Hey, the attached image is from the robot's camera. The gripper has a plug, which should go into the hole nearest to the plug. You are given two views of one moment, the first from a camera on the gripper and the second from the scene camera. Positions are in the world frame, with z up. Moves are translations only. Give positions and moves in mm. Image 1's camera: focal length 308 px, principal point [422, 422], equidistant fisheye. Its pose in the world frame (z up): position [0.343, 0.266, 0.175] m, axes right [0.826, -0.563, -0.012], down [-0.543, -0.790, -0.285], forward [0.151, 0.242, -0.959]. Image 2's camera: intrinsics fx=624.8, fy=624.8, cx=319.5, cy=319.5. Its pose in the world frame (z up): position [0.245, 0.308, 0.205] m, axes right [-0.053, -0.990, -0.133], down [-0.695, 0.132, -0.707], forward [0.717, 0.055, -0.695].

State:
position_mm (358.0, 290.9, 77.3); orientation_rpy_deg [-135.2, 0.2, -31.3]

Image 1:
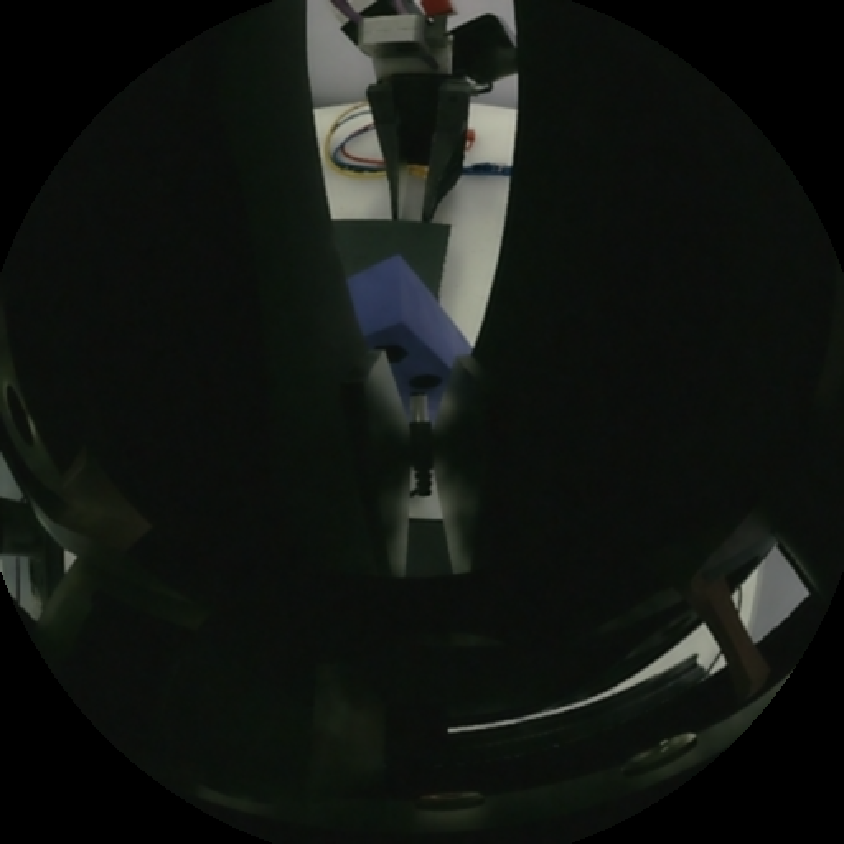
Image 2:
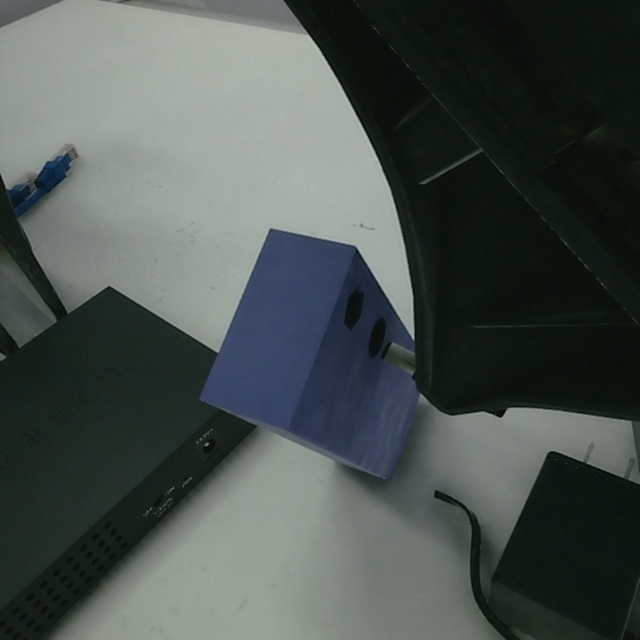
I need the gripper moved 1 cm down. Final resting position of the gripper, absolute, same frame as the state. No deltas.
(358.0, 290.9, 67.3)
